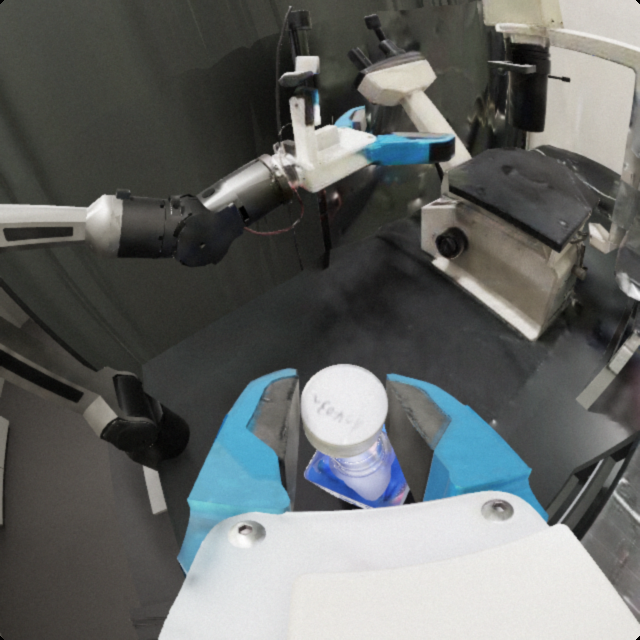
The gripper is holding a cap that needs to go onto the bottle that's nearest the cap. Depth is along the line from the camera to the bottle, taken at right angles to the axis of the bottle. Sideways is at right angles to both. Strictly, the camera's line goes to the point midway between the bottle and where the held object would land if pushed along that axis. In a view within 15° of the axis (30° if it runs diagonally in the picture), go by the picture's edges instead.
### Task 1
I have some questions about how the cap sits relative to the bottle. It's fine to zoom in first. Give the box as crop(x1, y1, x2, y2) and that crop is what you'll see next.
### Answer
crop(230, 310, 390, 470)
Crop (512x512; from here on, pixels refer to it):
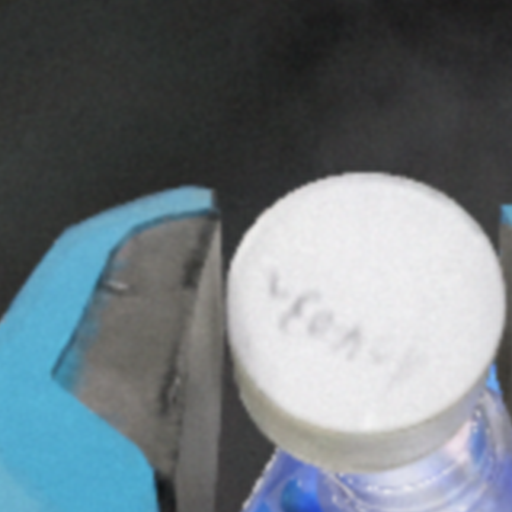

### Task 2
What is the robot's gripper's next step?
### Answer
Swing the cap's back end 9° left and 8° farther from the camera, pivoting on its lower end. Then slide it straight on.

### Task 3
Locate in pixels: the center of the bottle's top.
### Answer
(391,410)

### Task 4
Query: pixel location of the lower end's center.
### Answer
(361,348)

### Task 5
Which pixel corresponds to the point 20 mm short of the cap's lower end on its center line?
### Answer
(364,305)

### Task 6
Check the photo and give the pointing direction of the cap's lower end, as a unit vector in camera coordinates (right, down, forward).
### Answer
[0.05, 0.59, 0.81]

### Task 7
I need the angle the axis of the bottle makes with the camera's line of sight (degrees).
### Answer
19°

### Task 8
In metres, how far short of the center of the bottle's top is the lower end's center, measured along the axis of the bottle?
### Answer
0.0334 m

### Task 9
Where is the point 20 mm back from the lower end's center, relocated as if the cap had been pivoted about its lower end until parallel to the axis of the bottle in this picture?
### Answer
(337,299)

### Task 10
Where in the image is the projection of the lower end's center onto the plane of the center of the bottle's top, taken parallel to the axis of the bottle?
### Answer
(392,410)
